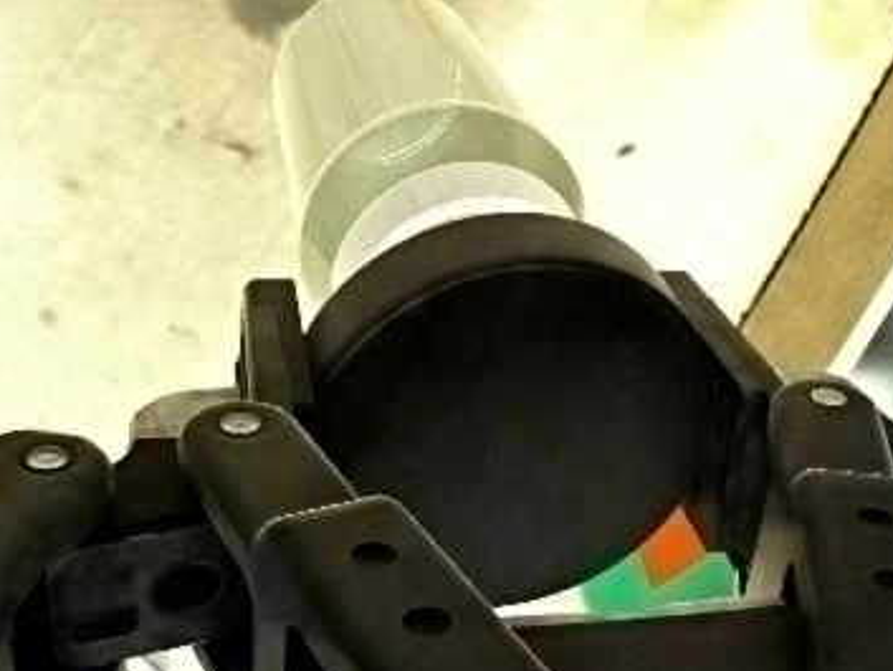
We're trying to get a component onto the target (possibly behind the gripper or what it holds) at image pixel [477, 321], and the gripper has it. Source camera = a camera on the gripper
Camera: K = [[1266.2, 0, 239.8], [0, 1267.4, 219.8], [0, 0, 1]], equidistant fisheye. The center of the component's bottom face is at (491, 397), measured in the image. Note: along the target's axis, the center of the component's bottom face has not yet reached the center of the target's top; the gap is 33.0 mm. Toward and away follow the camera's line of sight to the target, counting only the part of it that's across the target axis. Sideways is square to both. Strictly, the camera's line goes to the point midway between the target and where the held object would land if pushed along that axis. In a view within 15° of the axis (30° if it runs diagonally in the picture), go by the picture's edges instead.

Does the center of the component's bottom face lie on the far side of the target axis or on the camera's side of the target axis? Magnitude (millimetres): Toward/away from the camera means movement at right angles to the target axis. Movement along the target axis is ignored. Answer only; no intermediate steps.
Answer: Camera's side, 10.8 mm
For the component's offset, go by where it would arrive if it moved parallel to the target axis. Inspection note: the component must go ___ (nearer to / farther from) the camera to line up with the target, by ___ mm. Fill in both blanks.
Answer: Farther from, 10.8 mm
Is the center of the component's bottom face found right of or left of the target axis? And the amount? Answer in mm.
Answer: Left, 2.0 mm
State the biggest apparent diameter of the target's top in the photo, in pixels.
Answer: 273 px
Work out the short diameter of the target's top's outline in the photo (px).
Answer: 227 px
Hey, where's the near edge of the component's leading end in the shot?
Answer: (423, 229)
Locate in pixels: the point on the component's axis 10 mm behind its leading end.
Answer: (509, 447)
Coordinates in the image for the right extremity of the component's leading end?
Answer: (681, 319)
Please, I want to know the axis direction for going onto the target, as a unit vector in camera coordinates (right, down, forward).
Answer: [-0.05, -0.44, 0.90]
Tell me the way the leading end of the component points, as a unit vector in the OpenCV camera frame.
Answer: [-0.05, -0.45, 0.89]
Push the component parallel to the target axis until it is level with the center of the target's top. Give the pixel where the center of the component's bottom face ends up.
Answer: (441, 267)
